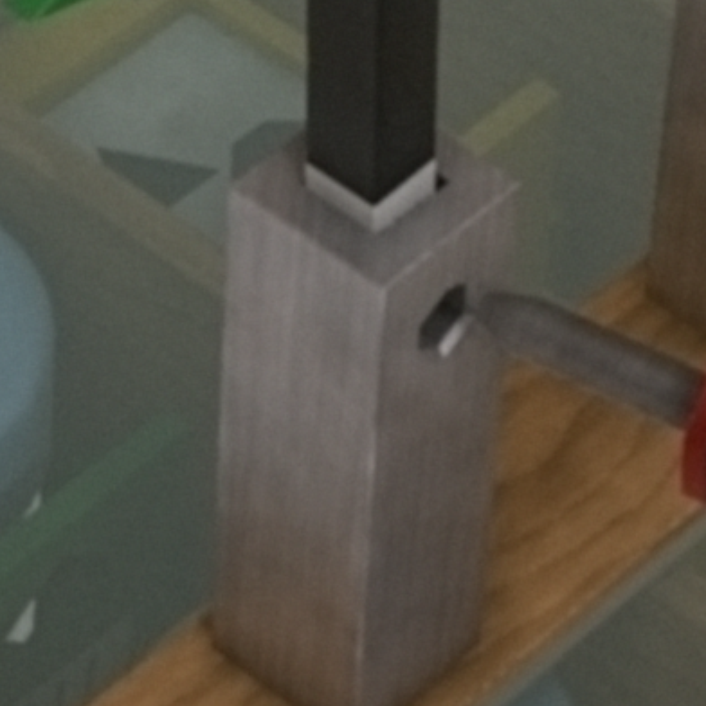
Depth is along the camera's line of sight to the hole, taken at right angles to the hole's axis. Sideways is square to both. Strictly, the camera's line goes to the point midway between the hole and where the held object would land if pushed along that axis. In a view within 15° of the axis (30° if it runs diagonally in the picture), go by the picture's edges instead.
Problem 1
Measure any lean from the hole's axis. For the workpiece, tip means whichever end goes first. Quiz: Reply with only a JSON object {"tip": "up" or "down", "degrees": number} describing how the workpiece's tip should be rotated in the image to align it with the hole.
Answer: {"tip": "up", "degrees": 8.5}
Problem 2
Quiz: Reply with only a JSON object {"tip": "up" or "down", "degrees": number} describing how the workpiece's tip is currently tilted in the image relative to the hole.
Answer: {"tip": "down", "degrees": 8.5}
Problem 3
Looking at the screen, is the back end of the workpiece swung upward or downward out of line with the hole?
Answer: upward
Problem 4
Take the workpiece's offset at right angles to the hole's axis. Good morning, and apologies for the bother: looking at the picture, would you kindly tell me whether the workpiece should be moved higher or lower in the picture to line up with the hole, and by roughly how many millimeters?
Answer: Lower, by 3.2 mm
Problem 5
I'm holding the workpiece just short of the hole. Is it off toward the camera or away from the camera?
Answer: It's off toward the camera.
